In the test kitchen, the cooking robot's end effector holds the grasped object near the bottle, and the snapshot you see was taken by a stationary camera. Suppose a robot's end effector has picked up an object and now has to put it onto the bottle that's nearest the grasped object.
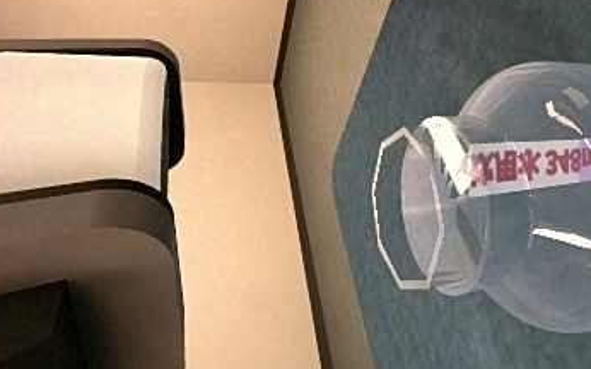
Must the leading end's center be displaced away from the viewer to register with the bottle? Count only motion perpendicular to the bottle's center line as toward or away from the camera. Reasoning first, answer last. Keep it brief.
Leading end at [164, 194], bottle at [402, 207]
Gap along the axis ≈ 37.2 mm
Pushed straight on, it lands at [414, 171]
Its miss has a component of 15.1 px toward the viewer
Scale that way ≈ 2.4 px/mm
Offset = 15.1 / 2.4 = 6.3 mm
=> Yes

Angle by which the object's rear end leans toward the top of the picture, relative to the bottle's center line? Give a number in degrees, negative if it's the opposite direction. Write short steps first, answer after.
Leading end at [164, 194]
10 mm back along its center line: [64, 204]
If it were straight, that would be at [64, 203]
The difference has a component of 1.3 px toward the bottom of the picture
At about 8.63 px/mm, that's 1.3 / 8.63 = 0.2 mm
Its rear end leans asin(0.2 / 10) = 1° that way, so its leading end points toward the top of the picture
=> -1

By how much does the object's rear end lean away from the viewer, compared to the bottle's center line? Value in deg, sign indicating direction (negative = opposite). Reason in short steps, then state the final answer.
If it were straight, the object would be seen about 92° from end-on
It's seen about 92° from end-on
Its rear end leans 92 - 92 = 0°
=> 0

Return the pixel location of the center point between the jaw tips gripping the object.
[117, 179]

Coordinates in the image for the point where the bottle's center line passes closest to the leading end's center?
[164, 241]

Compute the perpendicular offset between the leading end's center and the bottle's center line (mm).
8.9
